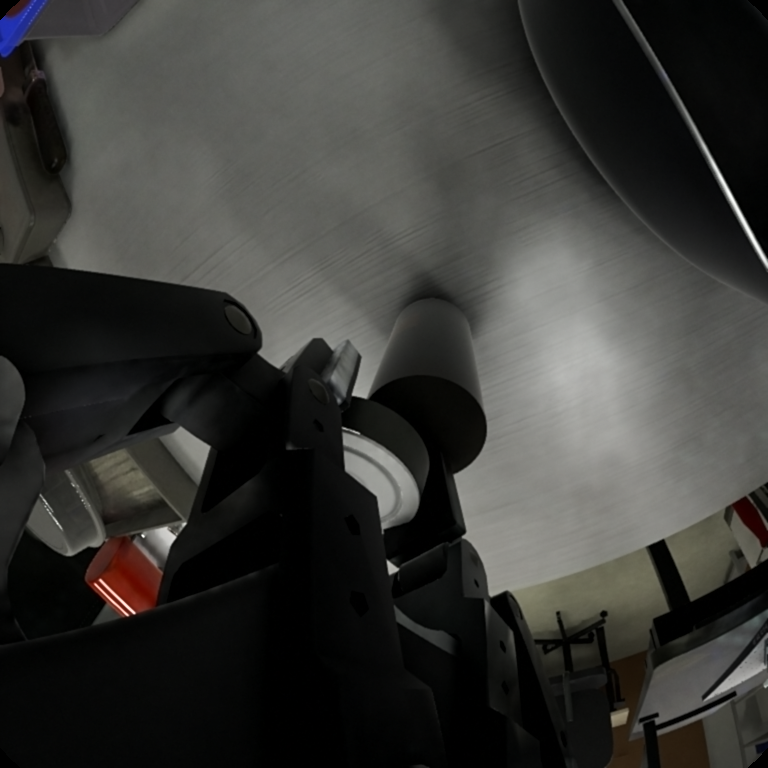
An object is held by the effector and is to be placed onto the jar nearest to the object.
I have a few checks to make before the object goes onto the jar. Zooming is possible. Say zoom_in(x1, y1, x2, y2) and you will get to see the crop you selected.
zoom_in(170, 230, 600, 660)
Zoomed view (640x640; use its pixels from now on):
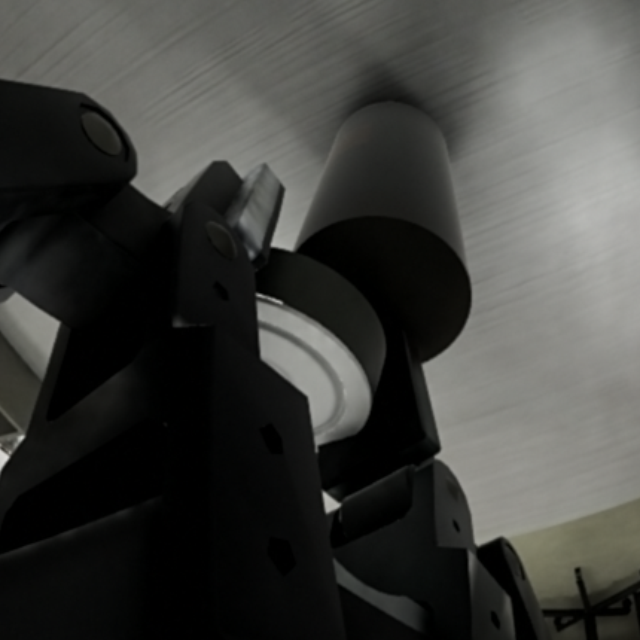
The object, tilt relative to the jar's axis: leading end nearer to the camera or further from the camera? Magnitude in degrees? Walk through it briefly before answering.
Leading end at (279, 333)
10 mm back along its center line: (261, 371)
If it were straight, that would be at (267, 368)
The difference has a component of 5.4 px further from the camera
At about 4.02 px/mm, that's 5.4 / 4.02 = 1.3 mm
Its tail end leans asin(1.3 / 10) = 7° that way, so its leading end points nearer to the camera
Answer: nearer, 7 degrees
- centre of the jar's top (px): (375, 302)
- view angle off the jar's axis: 35 degrees
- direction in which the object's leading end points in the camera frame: [0.27, -0.55, 0.79]
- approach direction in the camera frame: [0.15, -0.46, 0.87]
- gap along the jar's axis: 15.0 mm
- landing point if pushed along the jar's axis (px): (294, 289)
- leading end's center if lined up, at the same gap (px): (370, 348)
